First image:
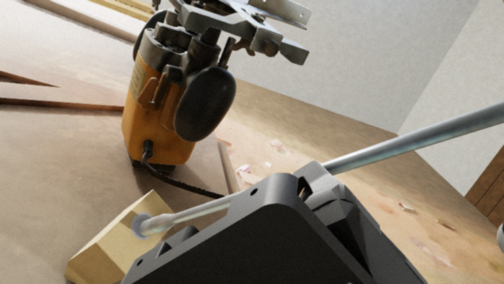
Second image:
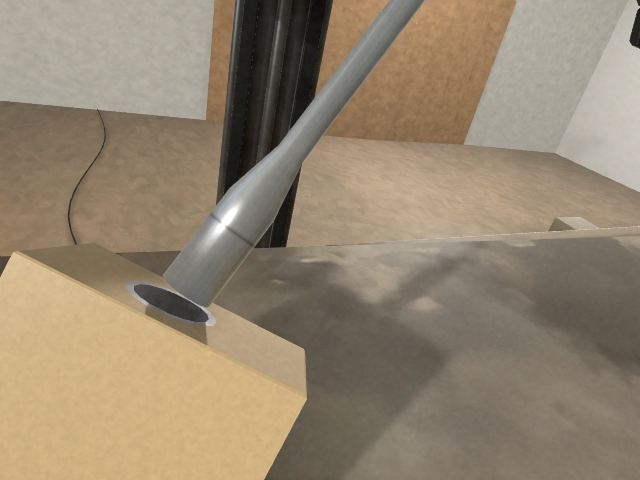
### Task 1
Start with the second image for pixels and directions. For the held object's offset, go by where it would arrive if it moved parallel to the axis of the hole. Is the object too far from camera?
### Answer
Yes

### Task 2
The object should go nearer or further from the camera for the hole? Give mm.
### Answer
Nearer, 3 mm.

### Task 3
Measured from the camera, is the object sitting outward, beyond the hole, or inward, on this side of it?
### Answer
Outward

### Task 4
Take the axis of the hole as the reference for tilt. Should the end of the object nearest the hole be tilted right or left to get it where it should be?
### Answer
right

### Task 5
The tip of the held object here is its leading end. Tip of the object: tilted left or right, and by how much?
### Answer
Left by 8°

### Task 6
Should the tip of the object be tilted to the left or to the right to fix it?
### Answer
The tip should be tilted to the right.

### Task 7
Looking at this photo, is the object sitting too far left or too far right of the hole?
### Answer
It's sitting too far right.

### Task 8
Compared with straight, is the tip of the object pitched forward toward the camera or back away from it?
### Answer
The tip is pitched forward toward the camera.
